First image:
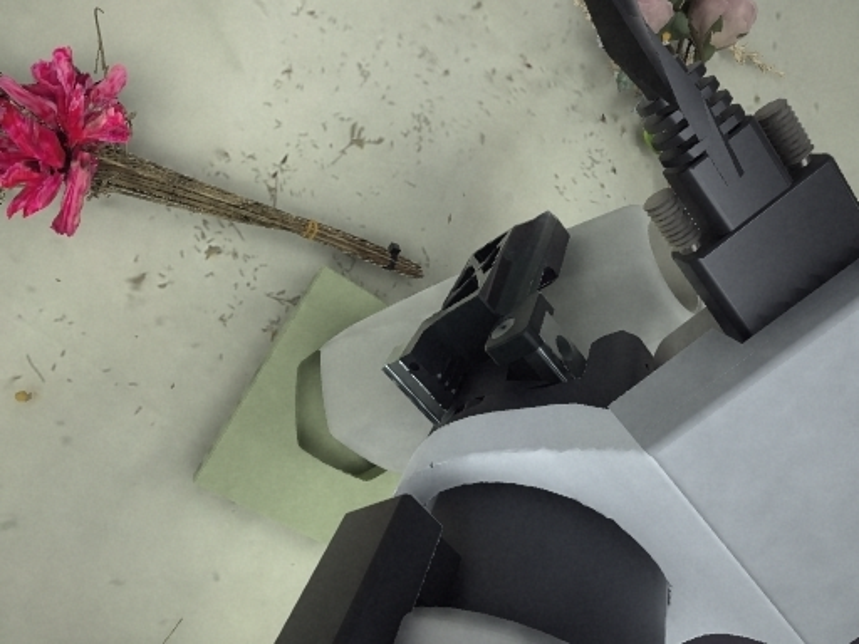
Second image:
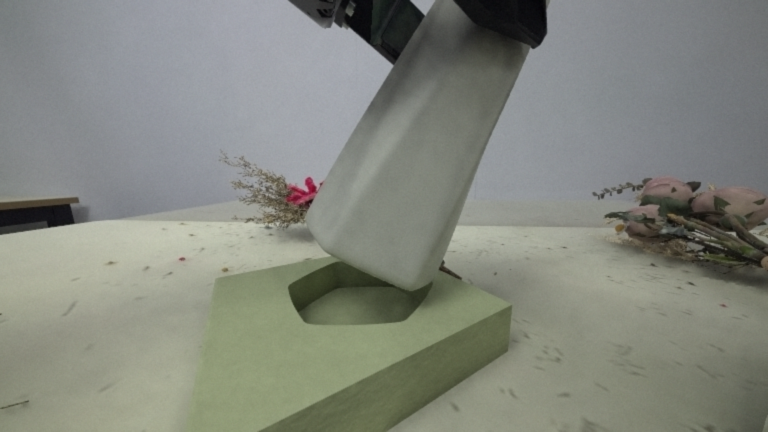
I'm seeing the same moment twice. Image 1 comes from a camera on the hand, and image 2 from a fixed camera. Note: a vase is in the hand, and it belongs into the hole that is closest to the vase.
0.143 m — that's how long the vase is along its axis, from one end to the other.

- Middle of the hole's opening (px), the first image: (366, 402)
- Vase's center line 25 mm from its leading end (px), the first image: (417, 377)
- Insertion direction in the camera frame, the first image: [-0.38, 0.11, 0.92]
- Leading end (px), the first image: (382, 392)
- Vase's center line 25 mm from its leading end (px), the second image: (390, 208)
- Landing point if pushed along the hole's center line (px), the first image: (372, 392)
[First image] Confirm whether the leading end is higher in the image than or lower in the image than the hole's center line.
Higher
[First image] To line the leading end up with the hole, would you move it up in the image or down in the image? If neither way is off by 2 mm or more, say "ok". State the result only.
Down
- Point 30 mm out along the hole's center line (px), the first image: (385, 403)
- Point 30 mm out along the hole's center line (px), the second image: (359, 228)
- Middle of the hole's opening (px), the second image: (361, 283)
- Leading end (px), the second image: (369, 250)
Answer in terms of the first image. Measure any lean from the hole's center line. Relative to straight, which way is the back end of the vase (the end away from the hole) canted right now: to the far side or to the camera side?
Far side
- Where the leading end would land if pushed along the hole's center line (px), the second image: (370, 281)
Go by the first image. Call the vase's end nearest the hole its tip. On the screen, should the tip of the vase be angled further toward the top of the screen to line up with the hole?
Yes
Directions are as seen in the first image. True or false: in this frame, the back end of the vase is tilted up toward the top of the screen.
True
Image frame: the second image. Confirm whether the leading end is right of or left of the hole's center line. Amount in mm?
5 mm right
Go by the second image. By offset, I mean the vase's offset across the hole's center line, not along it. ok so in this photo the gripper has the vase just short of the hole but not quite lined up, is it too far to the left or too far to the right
too far to the right
